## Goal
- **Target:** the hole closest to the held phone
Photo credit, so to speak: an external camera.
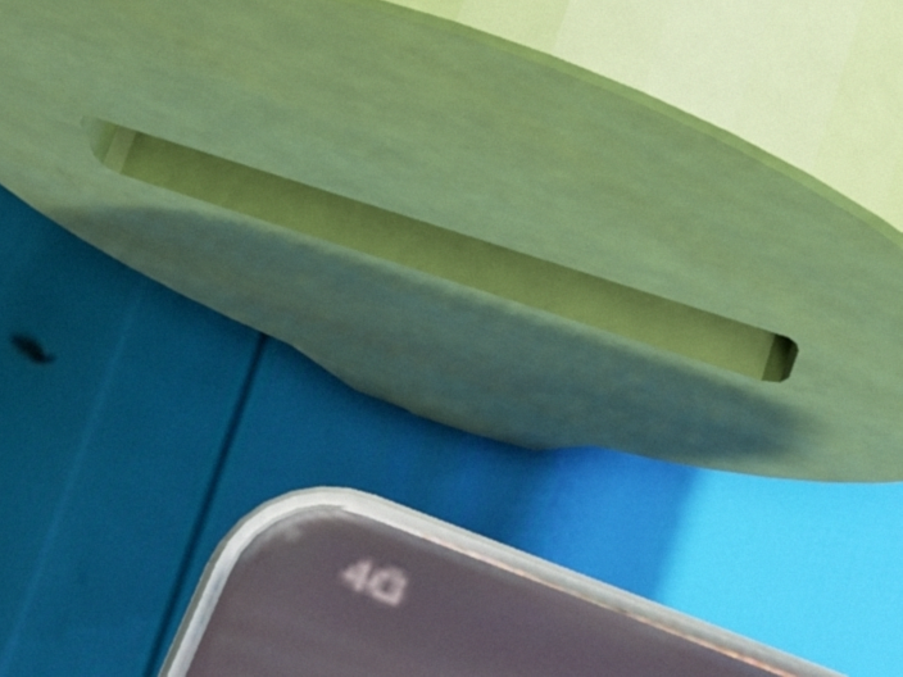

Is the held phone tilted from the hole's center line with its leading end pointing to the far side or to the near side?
Far side

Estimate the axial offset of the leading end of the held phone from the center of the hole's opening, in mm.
32.7

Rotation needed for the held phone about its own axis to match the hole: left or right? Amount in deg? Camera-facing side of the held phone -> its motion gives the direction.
0 degrees

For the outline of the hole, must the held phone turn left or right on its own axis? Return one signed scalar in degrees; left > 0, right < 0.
0

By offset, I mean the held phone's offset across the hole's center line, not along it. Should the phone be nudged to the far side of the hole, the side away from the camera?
Yes

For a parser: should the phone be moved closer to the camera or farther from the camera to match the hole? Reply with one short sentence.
It should be moved farther from the camera.

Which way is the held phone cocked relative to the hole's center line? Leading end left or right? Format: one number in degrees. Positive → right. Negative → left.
3

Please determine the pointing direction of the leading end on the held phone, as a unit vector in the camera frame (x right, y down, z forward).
[0.41, -0.82, 0.41]

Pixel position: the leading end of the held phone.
[617, 602]

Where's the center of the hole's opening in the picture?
[427, 248]

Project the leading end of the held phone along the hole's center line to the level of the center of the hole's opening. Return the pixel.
[715, 296]
